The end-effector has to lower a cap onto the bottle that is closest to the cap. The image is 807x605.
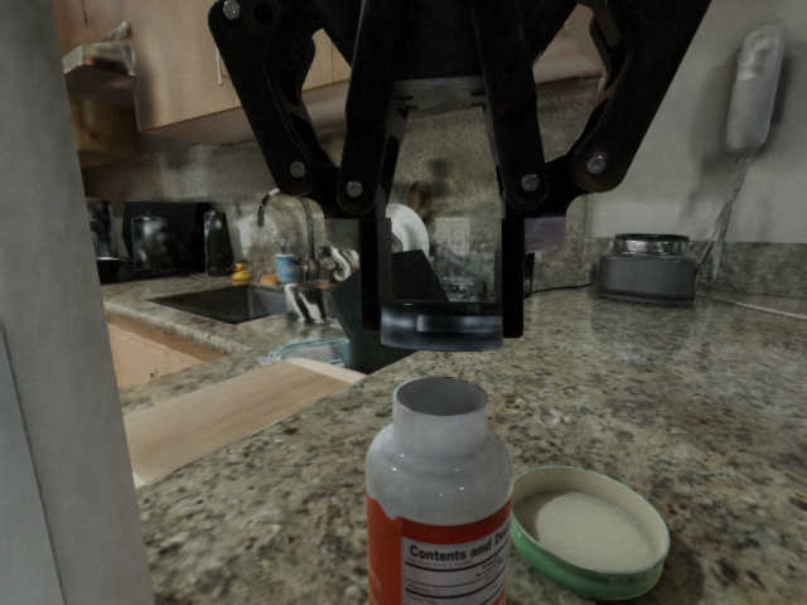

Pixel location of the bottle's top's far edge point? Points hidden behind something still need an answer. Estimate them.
(440, 375)
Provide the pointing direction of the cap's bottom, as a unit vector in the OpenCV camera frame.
[-0.02, 1.00, 0.01]
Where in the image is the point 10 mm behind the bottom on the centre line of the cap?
(442, 314)
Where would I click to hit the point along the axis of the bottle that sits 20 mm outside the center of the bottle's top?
(441, 337)
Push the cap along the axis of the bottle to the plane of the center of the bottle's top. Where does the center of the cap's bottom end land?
(440, 390)
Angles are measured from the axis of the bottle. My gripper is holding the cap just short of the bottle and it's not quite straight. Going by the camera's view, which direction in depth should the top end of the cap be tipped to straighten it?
Toward the camera
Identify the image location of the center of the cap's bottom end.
(441, 344)
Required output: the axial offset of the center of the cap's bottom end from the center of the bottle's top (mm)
16 mm
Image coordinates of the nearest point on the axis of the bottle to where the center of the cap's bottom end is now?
(441, 347)
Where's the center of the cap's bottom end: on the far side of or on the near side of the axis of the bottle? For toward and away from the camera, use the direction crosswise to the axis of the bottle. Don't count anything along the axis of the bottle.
Far side
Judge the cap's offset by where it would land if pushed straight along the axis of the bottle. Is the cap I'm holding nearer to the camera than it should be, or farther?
It's farther than it should be.
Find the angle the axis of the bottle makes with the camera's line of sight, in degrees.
65 degrees
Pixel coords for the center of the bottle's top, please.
(440, 394)
